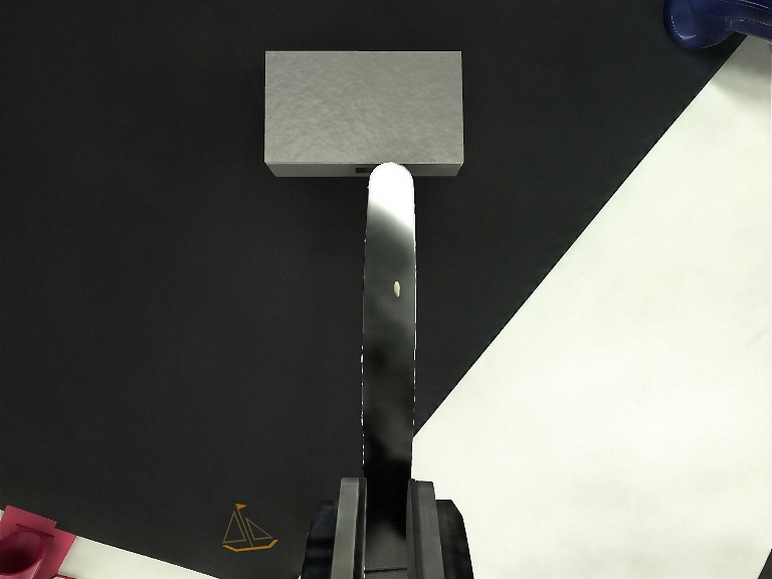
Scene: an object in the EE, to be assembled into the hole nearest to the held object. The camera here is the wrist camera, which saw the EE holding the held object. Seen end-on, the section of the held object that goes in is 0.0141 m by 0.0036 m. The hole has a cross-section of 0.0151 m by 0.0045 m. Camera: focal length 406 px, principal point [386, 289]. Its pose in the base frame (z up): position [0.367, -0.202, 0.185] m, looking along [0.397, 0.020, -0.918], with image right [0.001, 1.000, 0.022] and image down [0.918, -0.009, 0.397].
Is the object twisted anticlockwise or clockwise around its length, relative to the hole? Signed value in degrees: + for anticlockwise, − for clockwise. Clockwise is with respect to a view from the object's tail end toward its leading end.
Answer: -6
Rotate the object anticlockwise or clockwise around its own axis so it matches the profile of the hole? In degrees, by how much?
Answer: 6° anticlockwise
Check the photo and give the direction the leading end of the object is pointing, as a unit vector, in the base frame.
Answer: [-0.93, 0.02, -0.36]
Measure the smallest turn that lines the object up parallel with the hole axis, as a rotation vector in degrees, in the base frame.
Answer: [0, -6, 1]
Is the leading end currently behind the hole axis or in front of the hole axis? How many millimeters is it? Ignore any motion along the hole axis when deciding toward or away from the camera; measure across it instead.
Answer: 8 mm in front
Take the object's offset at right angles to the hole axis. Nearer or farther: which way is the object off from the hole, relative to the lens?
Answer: Nearer
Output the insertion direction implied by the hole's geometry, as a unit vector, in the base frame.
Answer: [-0.89, 0.00, -0.45]
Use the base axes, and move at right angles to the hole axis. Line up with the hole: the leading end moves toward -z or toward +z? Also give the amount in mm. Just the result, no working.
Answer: 7 mm -z
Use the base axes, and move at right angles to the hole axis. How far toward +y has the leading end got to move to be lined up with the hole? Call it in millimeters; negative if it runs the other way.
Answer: -3
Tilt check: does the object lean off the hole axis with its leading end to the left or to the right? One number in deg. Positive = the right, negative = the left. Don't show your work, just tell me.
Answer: 1
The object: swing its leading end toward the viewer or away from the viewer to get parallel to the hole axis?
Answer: Away
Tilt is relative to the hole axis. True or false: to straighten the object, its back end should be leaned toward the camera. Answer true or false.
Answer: true
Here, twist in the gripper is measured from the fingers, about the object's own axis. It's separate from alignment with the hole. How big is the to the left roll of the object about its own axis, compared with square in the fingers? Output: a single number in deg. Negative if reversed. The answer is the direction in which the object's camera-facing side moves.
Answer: -7
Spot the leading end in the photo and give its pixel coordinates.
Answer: [390, 164]
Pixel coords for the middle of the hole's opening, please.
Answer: [380, 170]
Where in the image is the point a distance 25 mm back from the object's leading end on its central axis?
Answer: [390, 255]
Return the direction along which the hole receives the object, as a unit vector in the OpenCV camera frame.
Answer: [-0.01, -1.00, 0.06]
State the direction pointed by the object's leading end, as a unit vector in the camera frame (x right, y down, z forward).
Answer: [0.01, -1.00, -0.04]
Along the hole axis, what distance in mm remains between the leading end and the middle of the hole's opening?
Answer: 1 mm
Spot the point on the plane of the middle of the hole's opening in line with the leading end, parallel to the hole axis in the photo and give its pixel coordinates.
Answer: [390, 160]
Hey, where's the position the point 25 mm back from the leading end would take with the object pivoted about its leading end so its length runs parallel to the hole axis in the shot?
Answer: [391, 254]
